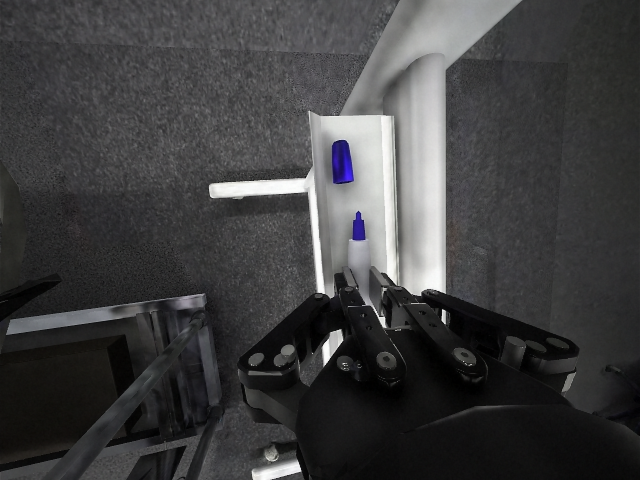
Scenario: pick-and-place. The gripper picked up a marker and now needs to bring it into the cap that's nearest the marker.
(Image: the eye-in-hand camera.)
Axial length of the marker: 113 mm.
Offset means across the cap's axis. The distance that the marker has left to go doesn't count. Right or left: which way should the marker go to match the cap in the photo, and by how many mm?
Left, 9 mm
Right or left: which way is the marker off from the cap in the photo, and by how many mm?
Right, 9 mm
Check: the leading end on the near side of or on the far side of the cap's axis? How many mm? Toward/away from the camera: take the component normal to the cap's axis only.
Can't tell exactly from this view: probably between 17 mm to the near side and 7 mm to the far side. I'd look again from closer, or from another side.
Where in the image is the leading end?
(358, 210)
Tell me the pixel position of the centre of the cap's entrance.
(343, 182)
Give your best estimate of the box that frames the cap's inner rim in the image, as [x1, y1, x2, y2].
[335, 181, 351, 183]
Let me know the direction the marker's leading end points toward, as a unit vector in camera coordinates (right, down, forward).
[-0.05, -0.99, -0.14]
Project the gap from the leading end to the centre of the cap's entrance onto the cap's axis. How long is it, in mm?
22 mm
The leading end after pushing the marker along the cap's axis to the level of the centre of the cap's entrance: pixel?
(355, 181)
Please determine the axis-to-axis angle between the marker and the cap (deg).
3.6°
